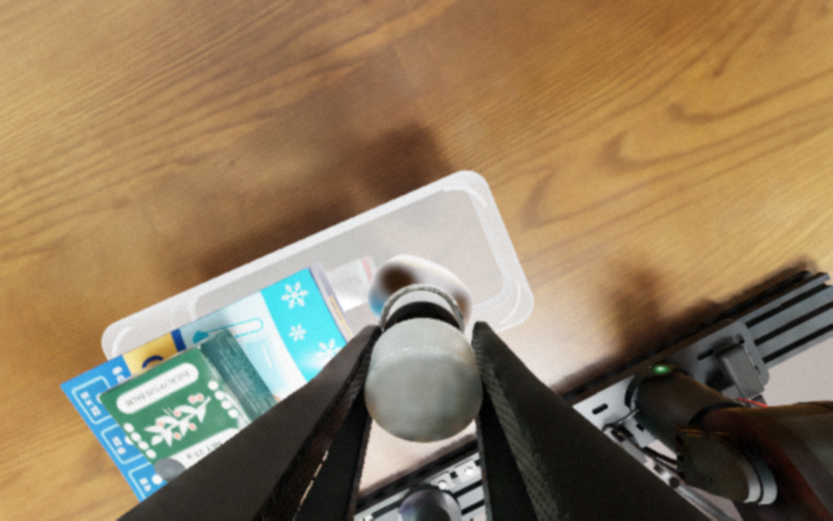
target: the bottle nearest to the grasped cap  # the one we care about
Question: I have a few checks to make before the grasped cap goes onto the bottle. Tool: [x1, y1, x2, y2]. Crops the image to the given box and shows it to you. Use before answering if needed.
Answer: [350, 260, 540, 450]
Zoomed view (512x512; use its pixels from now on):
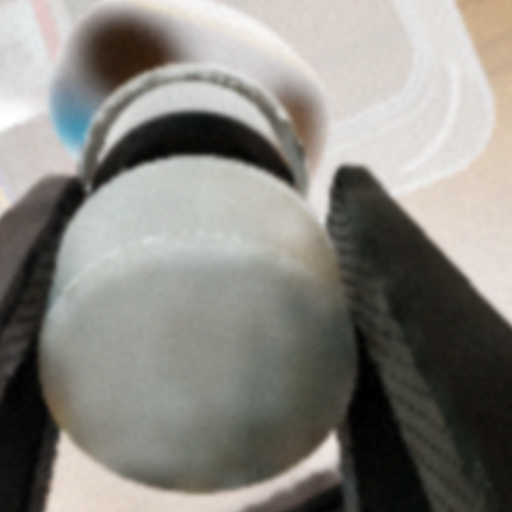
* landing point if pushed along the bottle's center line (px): [196, 265]
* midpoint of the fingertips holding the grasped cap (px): [203, 210]

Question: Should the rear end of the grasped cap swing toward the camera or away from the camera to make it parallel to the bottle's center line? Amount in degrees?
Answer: toward, 13°
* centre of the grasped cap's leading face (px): [196, 281]
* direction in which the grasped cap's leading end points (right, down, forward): [0.02, -0.31, 0.95]

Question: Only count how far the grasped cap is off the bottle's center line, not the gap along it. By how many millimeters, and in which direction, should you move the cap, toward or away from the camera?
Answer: 6 mm toward the camera
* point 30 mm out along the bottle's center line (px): [198, 356]
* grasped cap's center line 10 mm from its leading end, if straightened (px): [198, 325]
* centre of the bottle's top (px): [193, 218]
